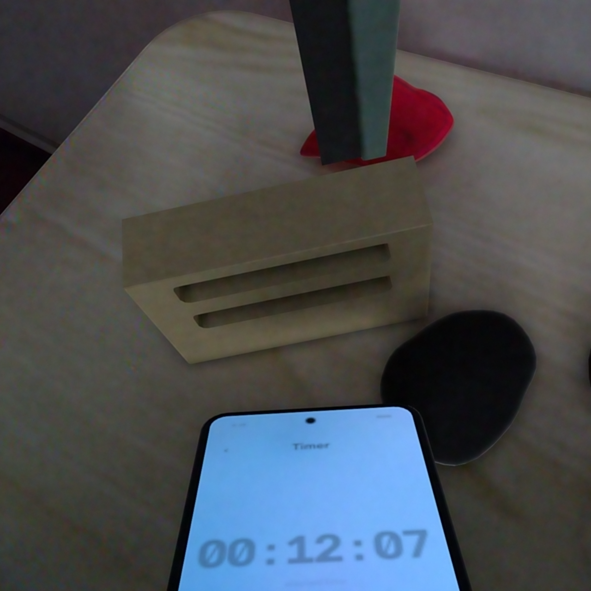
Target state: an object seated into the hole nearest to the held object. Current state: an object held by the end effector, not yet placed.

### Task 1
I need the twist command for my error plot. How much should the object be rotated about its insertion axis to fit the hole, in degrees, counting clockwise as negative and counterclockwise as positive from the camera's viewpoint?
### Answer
8°
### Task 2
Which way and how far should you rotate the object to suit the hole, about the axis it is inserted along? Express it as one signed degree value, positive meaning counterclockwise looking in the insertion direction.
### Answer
+8°
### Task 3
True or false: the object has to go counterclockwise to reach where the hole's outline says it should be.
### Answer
True.
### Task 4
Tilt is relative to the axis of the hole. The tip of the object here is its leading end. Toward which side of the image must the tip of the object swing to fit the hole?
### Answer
Left
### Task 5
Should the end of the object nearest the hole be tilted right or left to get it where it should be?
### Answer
left
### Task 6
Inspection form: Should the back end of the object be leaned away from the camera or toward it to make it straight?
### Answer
The back end should be leaned 36° away from the camera.
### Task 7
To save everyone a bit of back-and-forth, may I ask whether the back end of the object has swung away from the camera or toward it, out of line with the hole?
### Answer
Toward
